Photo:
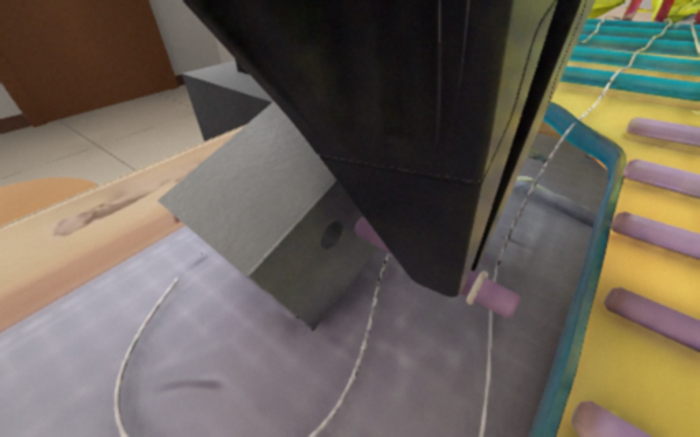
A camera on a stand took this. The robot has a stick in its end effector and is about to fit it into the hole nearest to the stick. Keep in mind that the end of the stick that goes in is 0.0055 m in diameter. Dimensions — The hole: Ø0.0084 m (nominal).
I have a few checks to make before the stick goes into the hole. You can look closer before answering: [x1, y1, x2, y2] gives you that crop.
[270, 140, 410, 280]
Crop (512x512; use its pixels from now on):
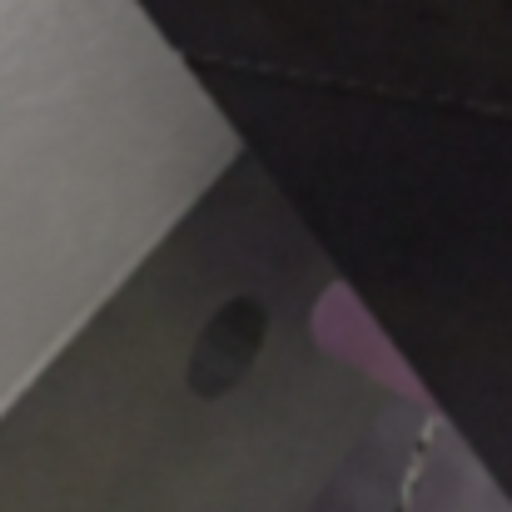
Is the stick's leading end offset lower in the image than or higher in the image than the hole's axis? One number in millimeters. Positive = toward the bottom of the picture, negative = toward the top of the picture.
-6.0
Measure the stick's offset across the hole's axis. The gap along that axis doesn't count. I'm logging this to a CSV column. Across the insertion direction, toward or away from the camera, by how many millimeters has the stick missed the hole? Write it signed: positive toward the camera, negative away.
-2.9
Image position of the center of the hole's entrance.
[228, 347]
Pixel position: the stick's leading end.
[329, 309]
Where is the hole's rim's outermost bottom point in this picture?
[198, 399]
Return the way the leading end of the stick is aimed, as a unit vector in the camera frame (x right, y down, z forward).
[-0.77, -0.41, 0.49]
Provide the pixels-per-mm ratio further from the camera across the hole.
7.0
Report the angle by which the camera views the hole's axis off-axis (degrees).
60°
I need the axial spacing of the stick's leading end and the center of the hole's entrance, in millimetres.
4.1 mm
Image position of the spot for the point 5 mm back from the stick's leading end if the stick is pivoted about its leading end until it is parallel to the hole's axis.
[384, 340]
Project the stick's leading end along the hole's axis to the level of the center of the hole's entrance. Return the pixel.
[286, 285]
